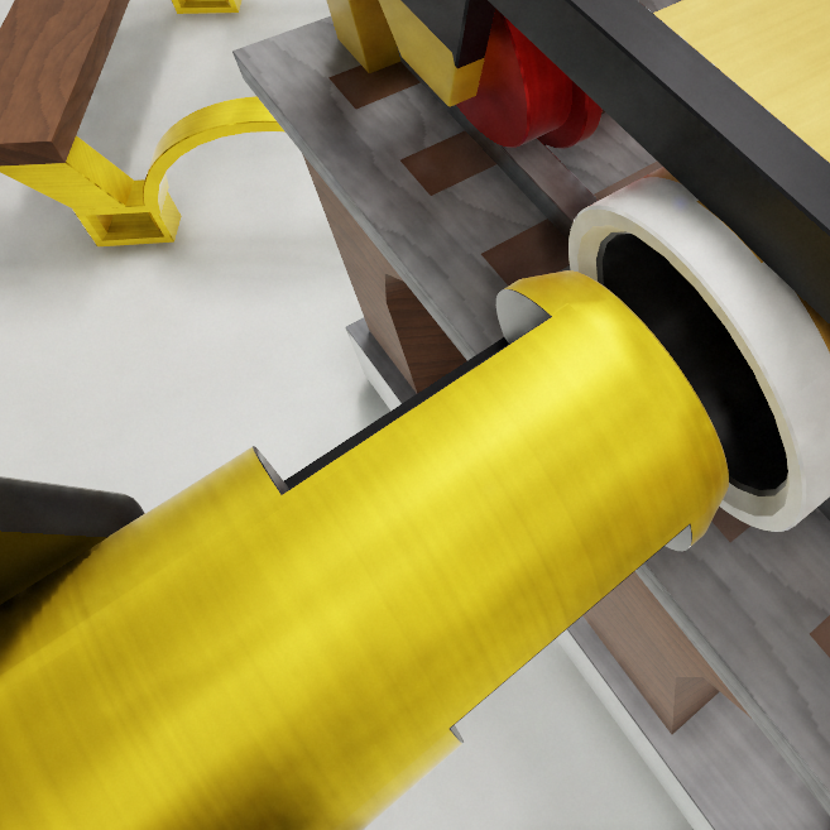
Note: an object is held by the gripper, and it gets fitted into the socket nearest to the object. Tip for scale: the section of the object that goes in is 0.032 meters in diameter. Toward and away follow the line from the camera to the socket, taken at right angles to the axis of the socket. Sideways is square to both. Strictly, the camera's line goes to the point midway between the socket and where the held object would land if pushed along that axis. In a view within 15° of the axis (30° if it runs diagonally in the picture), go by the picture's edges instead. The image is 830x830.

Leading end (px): [640, 385]
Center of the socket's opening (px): [677, 371]
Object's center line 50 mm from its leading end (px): [142, 752]
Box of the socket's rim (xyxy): [585, 230, 785, 506]
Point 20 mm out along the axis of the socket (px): [516, 481]
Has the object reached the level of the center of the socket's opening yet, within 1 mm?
No
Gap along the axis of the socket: 5.0 mm
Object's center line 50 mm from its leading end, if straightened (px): [126, 733]
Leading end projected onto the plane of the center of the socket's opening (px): [677, 359]
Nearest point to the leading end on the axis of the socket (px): [640, 397]
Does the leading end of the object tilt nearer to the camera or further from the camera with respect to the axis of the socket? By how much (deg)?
Nearer, 1°
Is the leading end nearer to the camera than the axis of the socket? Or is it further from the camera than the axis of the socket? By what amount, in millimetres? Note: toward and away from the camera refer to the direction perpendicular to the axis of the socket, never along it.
Nearer, 2.2 mm
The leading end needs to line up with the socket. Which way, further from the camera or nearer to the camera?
Further
